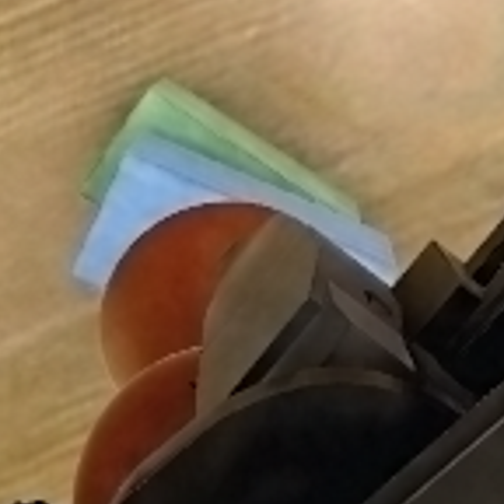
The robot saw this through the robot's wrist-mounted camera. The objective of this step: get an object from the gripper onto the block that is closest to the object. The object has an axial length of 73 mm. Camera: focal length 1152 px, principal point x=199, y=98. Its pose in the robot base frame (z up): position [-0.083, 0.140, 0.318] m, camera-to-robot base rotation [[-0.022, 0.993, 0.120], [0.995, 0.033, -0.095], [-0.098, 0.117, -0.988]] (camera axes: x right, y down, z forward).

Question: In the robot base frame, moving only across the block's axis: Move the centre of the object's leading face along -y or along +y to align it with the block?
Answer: -y
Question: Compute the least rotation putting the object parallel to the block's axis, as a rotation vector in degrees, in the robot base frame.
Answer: [4, 0, 0]
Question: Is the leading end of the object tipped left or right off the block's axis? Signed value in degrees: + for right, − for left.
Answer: -4
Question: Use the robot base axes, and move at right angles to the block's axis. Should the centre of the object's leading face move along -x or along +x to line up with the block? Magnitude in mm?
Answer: +x, 6.6 mm
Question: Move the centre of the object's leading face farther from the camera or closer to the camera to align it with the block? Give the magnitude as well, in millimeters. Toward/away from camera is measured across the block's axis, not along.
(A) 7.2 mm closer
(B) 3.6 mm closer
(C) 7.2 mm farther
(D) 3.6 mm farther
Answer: C
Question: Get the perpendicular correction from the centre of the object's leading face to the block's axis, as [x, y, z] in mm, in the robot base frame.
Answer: [6.6, -3.4, 0.0]
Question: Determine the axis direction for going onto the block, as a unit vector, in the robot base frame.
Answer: [0.00, 0.00, -1.00]
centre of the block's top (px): x=231, y=274
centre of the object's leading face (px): x=230, y=326
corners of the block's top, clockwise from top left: x=119, y=148, x=402, y=269, x=342, y=400, x=65, y=279
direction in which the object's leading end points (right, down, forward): [0.03, -0.12, 0.99]
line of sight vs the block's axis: 16 deg
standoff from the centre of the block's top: 52.9 mm
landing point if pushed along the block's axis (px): x=249, y=242
